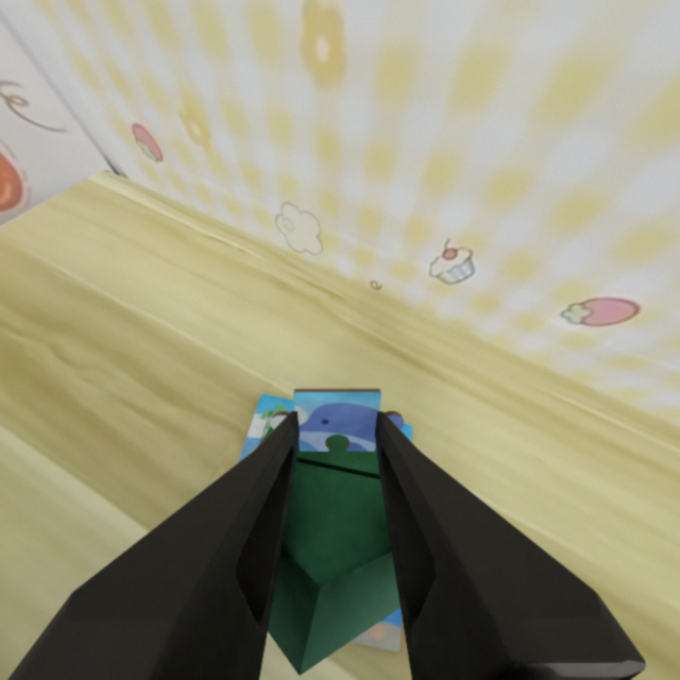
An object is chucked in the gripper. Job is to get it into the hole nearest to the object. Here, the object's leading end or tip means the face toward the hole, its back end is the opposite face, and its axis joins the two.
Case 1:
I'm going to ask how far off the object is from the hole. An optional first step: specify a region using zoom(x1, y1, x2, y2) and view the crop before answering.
zoom(210, 340, 450, 580)
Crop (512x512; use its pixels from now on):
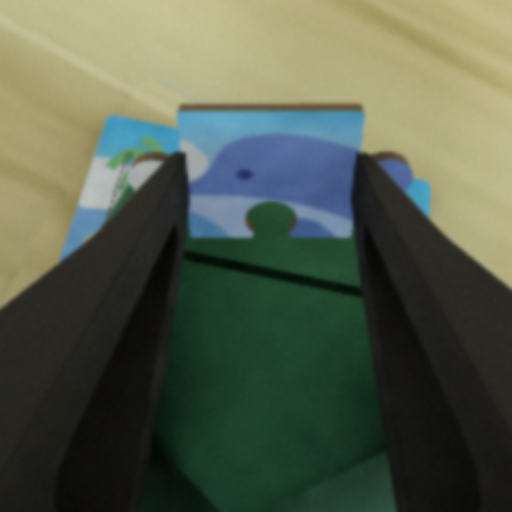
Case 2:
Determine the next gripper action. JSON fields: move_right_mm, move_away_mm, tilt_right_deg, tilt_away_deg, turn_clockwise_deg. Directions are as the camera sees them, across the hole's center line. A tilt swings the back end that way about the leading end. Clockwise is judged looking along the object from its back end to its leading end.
{"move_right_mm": -0.3, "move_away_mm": 3.3, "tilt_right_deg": 8, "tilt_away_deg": 17, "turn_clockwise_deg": 5}
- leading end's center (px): (271, 232)
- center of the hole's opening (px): (261, 271)
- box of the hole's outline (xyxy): [136, 240, 386, 302]
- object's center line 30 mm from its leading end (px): (271, 141)
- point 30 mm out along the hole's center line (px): (284, 168)
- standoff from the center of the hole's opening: 13.9 mm
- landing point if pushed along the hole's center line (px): (260, 280)
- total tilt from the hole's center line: 19°
